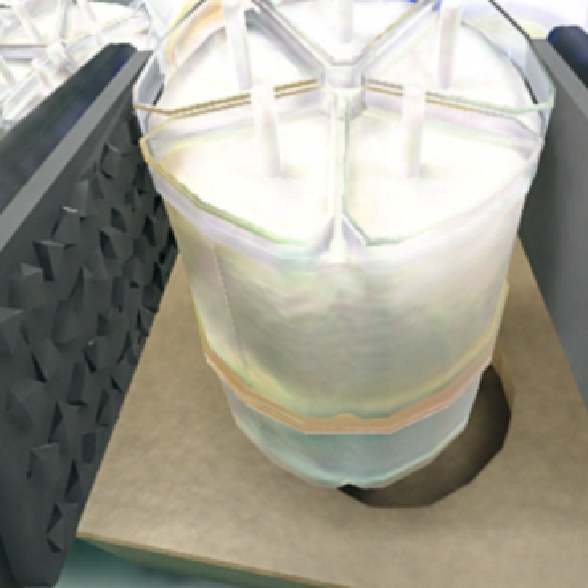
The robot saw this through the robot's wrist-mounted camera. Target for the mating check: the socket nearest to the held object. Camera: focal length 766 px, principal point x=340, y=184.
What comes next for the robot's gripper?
Tilt the held object's top 8.0° left and 4.3° closer to the camera, pivoting on its lower end. Move the held object 6.1 mm right and 1.0 mm farther from the camera. Then slide it straight in.
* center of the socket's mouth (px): x=396, y=386
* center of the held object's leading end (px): x=351, y=367
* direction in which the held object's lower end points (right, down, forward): [0.03, 0.65, 0.76]
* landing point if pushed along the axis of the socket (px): x=364, y=402
